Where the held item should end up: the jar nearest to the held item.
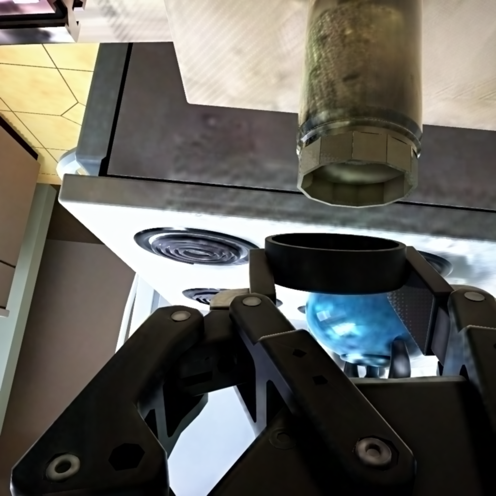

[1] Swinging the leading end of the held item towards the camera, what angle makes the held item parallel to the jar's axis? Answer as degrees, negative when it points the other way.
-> -24.5
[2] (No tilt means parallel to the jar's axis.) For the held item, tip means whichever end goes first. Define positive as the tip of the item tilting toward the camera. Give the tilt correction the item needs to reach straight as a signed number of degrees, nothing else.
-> -24.5
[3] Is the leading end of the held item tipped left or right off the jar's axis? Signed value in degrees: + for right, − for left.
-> 0.5
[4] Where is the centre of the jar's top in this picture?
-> (355, 186)
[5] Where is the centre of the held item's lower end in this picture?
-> (333, 240)
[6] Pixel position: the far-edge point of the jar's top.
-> (353, 207)
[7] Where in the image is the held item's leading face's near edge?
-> (331, 250)
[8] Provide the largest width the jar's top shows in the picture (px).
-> 119 px
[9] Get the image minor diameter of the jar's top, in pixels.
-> 48 px
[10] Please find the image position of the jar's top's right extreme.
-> (416, 187)
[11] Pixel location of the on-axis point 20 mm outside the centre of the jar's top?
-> (352, 240)
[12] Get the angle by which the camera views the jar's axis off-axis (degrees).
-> 66.0 deg
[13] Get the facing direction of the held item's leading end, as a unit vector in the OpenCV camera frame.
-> [0.03, -0.99, -0.15]
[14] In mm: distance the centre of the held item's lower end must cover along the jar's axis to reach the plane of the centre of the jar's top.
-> 20.7 mm
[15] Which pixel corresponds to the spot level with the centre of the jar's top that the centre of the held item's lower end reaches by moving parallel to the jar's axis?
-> (336, 185)
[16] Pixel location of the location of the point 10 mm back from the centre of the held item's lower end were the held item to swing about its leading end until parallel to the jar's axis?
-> (332, 268)
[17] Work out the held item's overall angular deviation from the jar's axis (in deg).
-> 24.5 deg
